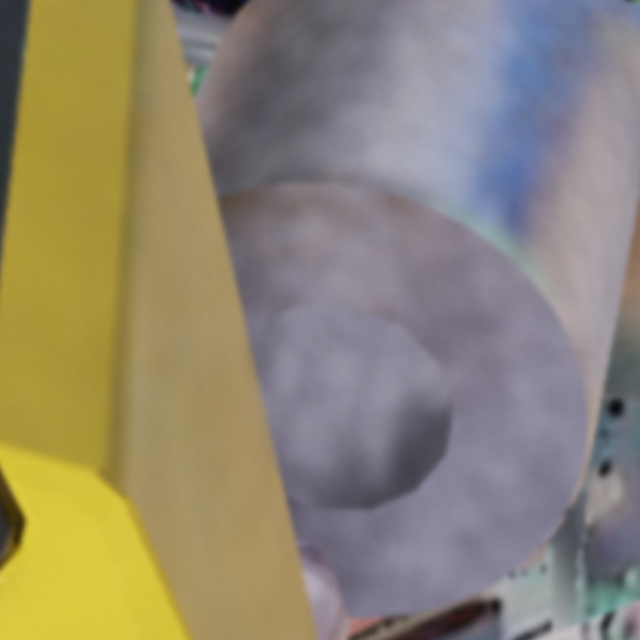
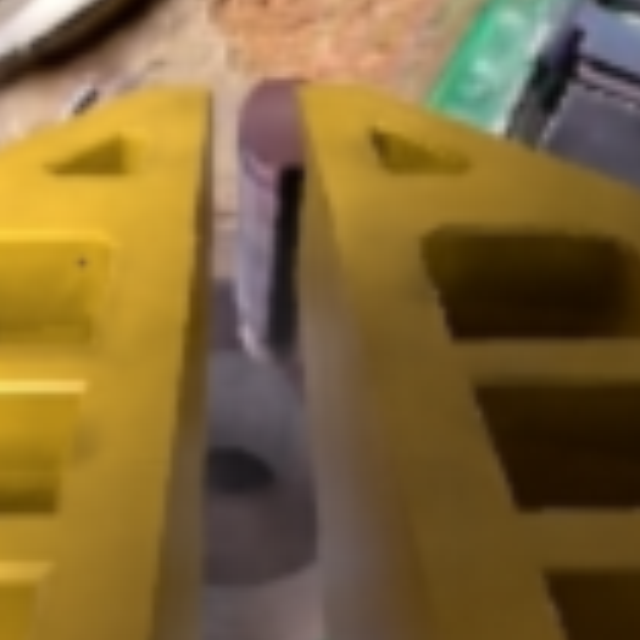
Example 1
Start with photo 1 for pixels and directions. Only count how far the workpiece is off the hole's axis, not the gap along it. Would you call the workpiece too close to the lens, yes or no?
No
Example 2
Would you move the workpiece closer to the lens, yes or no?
Yes
